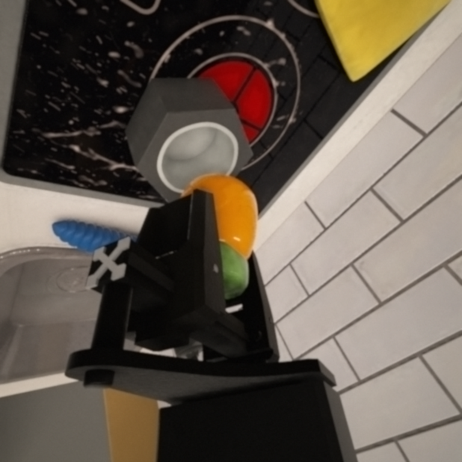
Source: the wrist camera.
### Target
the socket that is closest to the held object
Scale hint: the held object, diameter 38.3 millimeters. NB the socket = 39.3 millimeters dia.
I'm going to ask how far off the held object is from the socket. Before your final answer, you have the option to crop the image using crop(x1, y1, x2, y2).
crop(150, 100, 290, 240)
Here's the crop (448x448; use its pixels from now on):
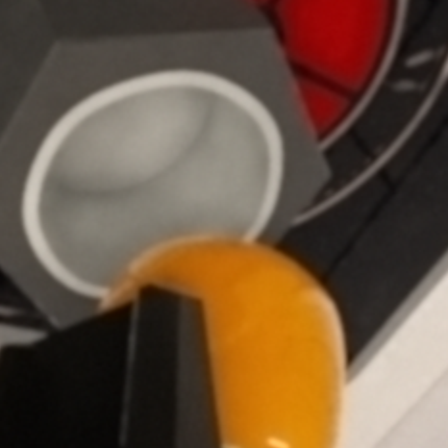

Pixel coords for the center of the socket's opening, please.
(158, 197)

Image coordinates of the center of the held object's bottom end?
(225, 299)

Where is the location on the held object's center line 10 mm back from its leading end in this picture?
(216, 353)

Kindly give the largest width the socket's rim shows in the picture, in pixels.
245 px

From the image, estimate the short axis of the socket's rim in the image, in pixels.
193 px

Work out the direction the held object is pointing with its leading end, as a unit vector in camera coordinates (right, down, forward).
[0.11, -0.85, 0.52]

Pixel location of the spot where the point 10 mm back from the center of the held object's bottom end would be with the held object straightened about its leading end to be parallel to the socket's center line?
(249, 345)

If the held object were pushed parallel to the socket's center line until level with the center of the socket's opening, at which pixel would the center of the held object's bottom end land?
(178, 207)

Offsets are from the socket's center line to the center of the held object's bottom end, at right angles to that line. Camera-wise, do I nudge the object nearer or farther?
nearer

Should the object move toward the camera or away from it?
toward

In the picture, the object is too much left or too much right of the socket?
Too much right

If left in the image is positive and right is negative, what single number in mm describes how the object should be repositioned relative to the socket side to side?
+2.2 mm

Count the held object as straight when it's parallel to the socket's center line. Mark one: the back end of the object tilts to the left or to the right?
left

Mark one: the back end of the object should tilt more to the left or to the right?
right
